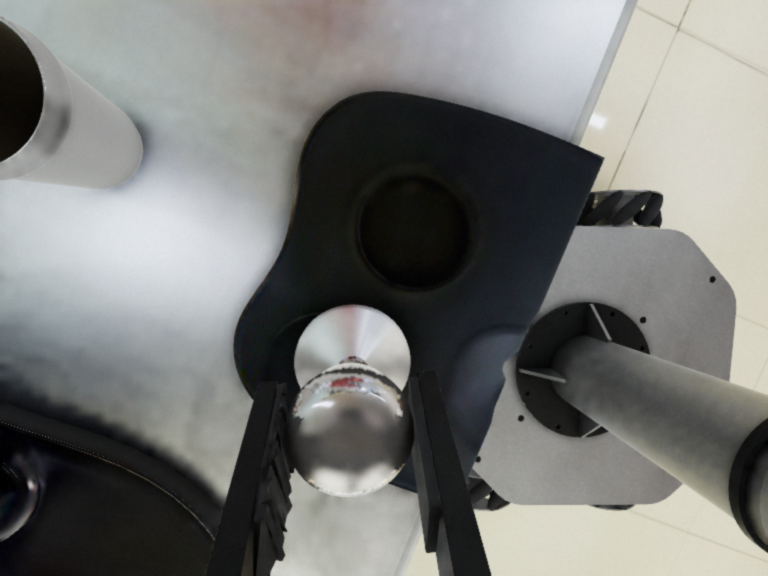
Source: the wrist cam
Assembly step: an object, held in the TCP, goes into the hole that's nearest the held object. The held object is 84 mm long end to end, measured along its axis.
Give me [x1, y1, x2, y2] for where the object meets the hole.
[210, 180, 500, 470]
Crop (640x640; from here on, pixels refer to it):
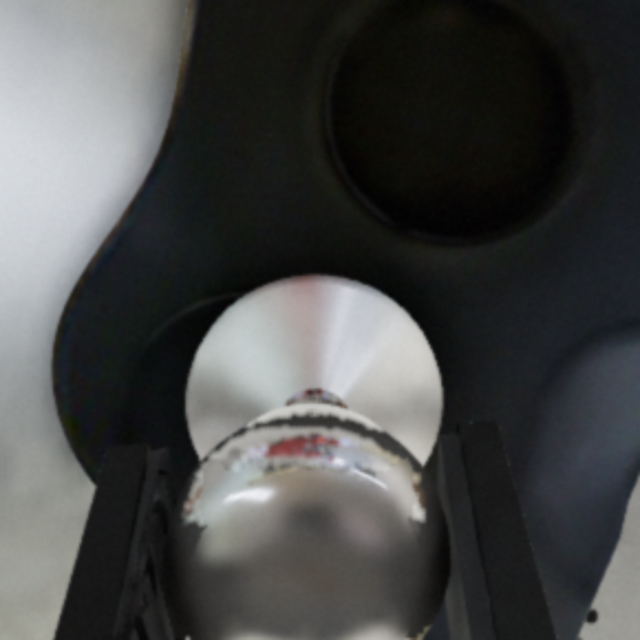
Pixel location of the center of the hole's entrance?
(252, 427)
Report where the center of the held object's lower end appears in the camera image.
(315, 397)
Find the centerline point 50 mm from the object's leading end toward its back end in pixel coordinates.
(311, 487)
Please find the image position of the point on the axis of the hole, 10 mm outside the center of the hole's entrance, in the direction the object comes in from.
(248, 439)
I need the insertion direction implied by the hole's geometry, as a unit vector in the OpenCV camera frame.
[-0.06, -0.08, 1.00]
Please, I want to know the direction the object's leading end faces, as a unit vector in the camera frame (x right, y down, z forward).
[-0.06, -0.15, 0.99]
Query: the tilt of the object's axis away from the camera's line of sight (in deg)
18°
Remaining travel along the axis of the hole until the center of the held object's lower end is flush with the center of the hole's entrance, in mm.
11 mm
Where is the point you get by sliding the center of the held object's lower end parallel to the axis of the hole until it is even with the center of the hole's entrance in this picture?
(316, 385)
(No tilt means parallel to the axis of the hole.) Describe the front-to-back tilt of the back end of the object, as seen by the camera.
Leaning away from the camera
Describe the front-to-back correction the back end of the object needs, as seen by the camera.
Leaning toward the camera
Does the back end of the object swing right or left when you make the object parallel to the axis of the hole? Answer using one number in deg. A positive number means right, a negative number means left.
-1
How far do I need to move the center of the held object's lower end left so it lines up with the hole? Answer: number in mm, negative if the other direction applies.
13
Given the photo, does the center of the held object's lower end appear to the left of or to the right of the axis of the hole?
right
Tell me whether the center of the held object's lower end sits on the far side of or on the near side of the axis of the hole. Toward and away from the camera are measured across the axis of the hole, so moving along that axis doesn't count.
near side
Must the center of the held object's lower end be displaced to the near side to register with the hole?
no
